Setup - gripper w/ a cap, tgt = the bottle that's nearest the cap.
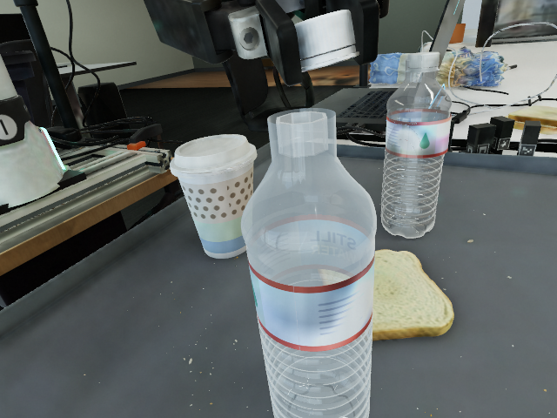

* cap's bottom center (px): (325, 64)
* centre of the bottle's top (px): (301, 117)
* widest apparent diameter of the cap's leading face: 71 px
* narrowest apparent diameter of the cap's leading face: 3 px
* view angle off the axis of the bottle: 76.6°
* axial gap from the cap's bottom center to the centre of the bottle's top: 17.8 mm
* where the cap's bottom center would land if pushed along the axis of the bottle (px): (326, 110)
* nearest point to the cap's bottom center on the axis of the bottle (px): (298, 70)
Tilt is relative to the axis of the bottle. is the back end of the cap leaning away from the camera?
yes
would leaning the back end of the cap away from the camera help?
no
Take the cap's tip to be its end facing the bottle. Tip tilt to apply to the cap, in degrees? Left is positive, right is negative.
+9.9°
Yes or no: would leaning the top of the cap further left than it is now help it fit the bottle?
no
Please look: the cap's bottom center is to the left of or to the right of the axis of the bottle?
right
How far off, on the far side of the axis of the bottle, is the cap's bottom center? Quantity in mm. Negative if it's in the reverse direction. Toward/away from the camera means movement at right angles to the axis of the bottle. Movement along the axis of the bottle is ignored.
+9.0
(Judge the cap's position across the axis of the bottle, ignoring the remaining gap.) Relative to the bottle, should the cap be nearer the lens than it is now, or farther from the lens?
Nearer
